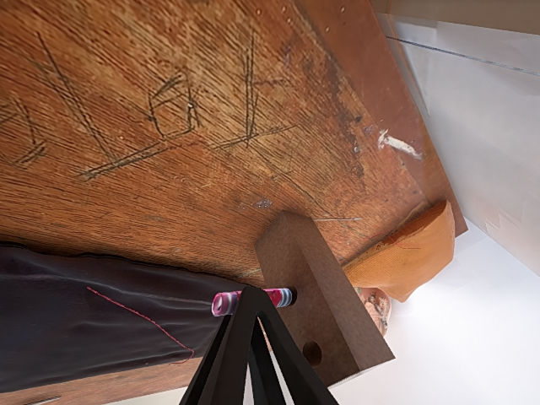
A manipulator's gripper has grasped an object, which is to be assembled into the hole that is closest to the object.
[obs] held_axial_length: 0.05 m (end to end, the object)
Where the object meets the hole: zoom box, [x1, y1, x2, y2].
[230, 230, 350, 350]
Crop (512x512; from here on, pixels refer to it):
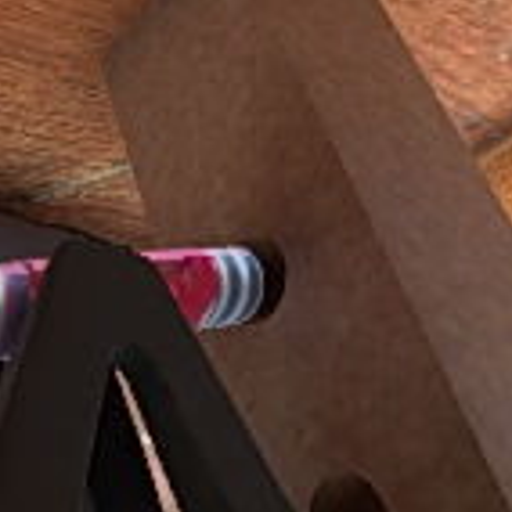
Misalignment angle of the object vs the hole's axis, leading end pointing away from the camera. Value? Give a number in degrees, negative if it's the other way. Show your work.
If it were straight, the object would be seen about 48° from end-on
It's seen about 47° from end-on
Its back end leans 48 - 47 = 1° nearer to the camera, so its leading end points further from the camera
Final answer: 1
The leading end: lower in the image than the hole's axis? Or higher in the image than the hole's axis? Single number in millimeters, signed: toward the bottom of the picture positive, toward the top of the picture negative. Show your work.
Leading end at (237, 284), hole at (253, 279)
Gap along the axis ≈ 3.3 mm
Pushed straight in, it lands at (253, 283)
Its miss has a component of 4.4 px toward the bottom of the picture
Scale that way ≈ 6.93 px/mm
Offset = 4.4 / 6.93 = 0.6 mm
Final answer: 0.6
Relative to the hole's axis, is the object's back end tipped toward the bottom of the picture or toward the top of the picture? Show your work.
Leading end at (237, 284)
30 mm back along its center line: (77, 302)
If it were straight, that would be at (73, 286)
The difference has a component of 15.3 px toward the bottom of the picture
At about 8.04 px/mm, that's 15.3 / 8.04 = 1.9 mm
Its back end leans asin(1.9 / 30) = 4° that way, so its leading end points toward the top of the picture
Final answer: down
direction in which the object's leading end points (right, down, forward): [0.77, 0.18, 0.62]
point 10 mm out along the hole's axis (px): (204, 279)
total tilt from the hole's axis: 4 degrees
